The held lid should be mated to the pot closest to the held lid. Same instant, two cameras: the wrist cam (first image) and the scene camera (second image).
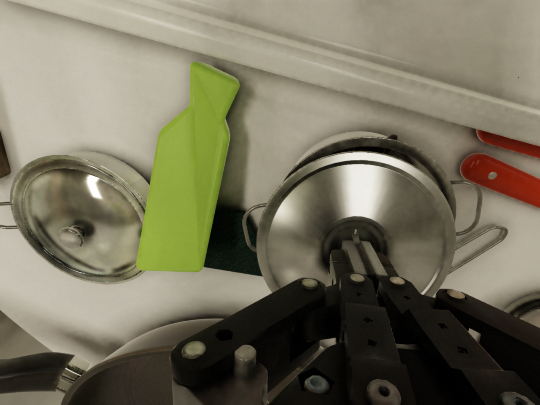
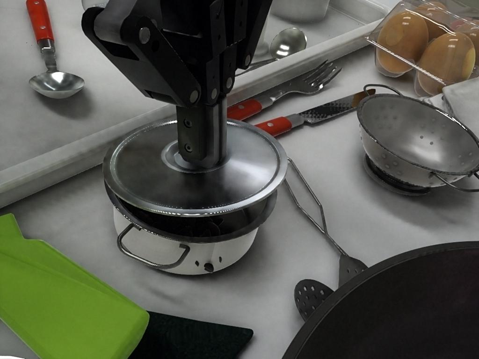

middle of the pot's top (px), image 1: (360, 224)
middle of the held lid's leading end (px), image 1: (352, 247)
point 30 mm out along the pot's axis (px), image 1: (369, 256)
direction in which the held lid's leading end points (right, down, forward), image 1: [0.08, -0.29, 0.95]
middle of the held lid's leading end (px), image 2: (196, 161)
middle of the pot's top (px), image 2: (192, 177)
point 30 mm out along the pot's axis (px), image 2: (199, 136)
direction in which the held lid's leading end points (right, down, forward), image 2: [-0.02, 0.82, 0.57]
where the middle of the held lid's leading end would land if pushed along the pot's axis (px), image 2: (192, 185)
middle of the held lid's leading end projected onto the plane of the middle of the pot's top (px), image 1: (348, 228)
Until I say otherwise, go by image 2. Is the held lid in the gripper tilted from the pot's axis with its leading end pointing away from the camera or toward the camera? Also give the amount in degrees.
toward, 6°
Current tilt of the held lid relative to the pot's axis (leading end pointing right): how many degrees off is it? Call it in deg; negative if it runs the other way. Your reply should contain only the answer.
+9
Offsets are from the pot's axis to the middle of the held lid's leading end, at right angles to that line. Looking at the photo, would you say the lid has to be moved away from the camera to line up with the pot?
Yes
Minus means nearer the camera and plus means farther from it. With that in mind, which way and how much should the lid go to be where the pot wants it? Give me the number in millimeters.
+7 mm
